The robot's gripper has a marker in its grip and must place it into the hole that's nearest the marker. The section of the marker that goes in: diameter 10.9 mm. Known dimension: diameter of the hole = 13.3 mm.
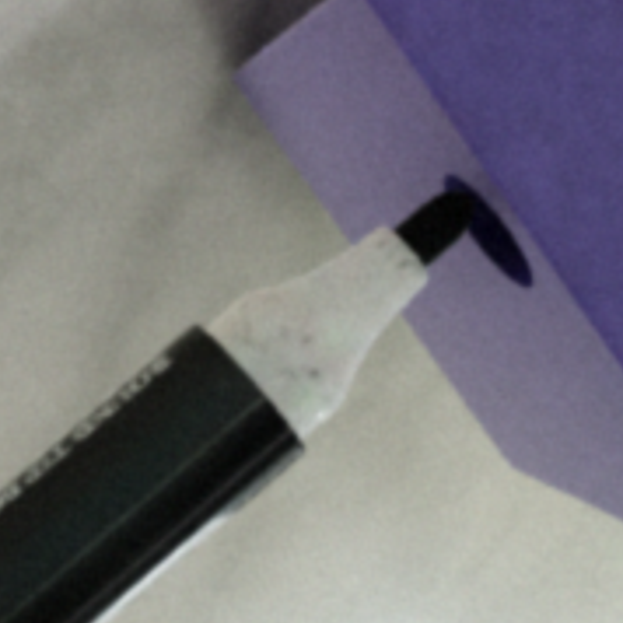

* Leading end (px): (470, 196)
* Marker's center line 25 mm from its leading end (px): (258, 379)
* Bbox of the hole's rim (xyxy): [443, 173, 533, 287]
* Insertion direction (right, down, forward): [0.80, -0.60, -0.05]
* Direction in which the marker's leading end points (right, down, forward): [0.76, -0.65, -0.03]
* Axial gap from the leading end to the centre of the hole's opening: 1 mm
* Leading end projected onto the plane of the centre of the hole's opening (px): (479, 190)
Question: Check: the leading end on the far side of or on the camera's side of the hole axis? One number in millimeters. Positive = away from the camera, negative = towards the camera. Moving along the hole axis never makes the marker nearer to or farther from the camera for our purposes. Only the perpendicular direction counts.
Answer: -7
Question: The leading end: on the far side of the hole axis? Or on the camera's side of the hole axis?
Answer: Camera's side
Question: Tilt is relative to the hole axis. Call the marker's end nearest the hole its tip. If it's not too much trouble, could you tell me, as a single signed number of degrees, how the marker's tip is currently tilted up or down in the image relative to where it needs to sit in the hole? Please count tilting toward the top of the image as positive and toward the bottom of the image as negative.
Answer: +3.7°
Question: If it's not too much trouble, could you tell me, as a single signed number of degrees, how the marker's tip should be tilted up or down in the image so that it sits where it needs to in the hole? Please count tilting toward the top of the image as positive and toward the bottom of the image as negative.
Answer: -3.7°
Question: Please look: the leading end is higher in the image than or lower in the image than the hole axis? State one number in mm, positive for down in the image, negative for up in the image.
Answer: -4
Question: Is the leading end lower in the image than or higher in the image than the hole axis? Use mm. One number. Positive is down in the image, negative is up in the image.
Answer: -4
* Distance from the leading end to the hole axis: 8 mm
